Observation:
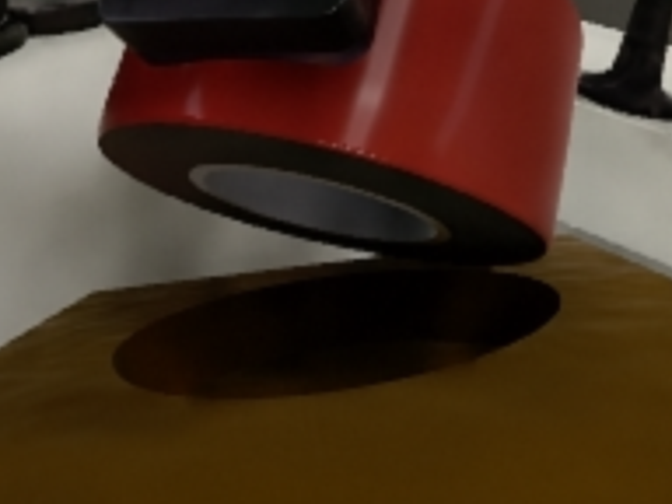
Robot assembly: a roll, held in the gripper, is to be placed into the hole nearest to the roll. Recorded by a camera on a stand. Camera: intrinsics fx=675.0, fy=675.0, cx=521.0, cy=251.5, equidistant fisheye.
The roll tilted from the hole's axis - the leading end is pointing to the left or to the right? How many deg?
20° left
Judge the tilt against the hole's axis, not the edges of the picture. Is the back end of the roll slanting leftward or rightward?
It slants rightward.
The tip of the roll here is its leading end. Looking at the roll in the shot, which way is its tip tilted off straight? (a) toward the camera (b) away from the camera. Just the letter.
a
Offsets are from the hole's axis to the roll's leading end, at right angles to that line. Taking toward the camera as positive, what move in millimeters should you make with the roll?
-3 mm
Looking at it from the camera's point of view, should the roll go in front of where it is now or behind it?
behind
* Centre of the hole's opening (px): (333,315)
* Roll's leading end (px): (318,210)
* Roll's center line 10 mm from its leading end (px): (339,126)
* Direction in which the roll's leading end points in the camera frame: [-0.18, 0.97, -0.19]
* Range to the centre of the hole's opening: 8.1 cm
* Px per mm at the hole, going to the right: 8.3
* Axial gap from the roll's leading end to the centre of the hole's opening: 13 mm
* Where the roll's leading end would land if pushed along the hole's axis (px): (333,322)
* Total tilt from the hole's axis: 26°
